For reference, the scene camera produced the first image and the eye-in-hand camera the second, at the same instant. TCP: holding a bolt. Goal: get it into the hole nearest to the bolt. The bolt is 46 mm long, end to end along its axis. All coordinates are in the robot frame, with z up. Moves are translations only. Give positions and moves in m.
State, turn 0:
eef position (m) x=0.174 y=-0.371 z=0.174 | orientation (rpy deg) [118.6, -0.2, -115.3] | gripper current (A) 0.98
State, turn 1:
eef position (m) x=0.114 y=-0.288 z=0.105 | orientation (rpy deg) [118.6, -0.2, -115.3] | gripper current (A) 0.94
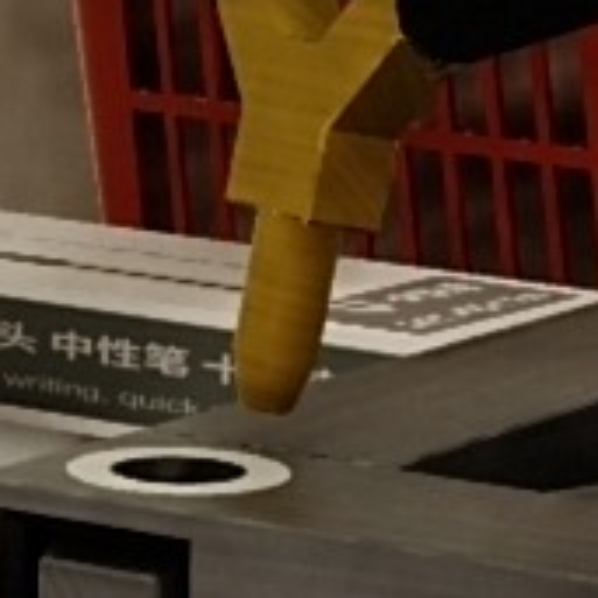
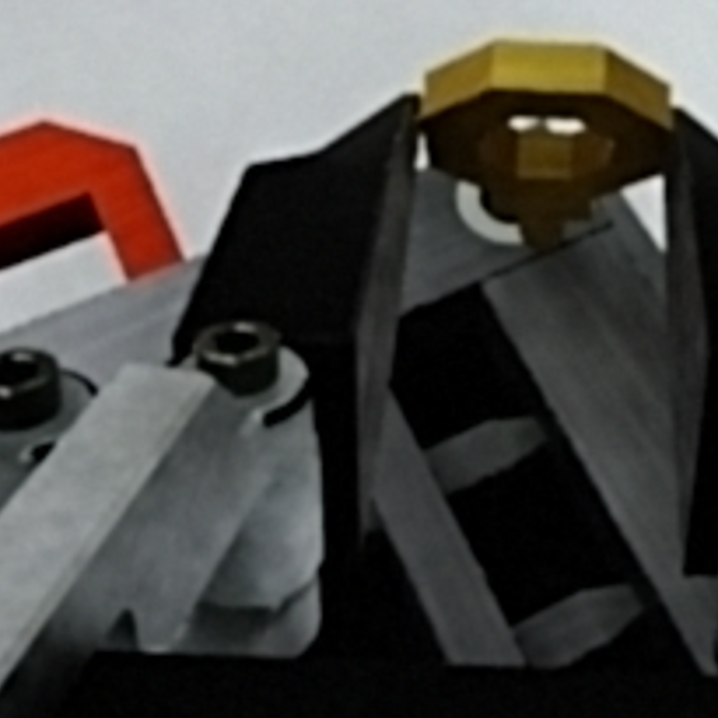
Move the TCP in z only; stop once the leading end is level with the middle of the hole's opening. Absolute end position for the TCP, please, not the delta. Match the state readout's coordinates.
x=0.114 y=-0.288 z=0.102
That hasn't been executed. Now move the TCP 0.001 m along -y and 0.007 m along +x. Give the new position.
x=0.121 y=-0.289 z=0.105
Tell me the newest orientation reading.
[118.6, -0.2, -115.3]
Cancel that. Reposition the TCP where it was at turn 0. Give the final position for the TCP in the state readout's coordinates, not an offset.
x=0.174 y=-0.371 z=0.174
